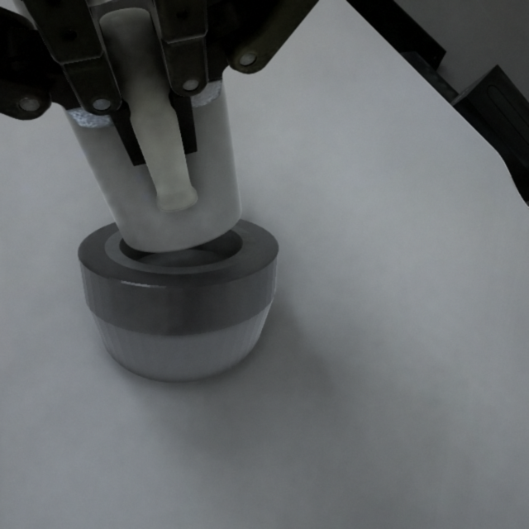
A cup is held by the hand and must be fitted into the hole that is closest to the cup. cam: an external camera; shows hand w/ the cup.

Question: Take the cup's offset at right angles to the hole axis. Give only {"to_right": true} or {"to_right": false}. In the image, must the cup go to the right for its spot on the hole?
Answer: {"to_right": false}
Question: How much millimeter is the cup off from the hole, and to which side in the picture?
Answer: 1.0 mm to the right
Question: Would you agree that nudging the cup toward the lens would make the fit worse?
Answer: Yes
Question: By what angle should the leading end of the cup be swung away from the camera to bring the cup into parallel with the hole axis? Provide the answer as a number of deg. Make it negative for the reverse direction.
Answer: -5
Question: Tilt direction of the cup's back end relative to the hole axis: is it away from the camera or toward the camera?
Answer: Toward
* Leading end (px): [183, 222]
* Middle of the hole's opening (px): [182, 241]
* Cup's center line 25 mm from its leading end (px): [171, 182]
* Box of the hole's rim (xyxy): [119, 221, 242, 267]
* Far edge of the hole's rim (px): [182, 221]
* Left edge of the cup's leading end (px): [124, 235]
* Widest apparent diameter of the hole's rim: 124 px
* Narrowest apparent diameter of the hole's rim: 46 px
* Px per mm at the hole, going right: 1.7
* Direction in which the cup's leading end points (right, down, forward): [0.16, 0.84, 0.53]
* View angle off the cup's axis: 66°
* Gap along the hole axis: 13.3 mm
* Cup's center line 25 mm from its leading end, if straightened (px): [182, 180]
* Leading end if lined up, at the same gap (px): [181, 220]
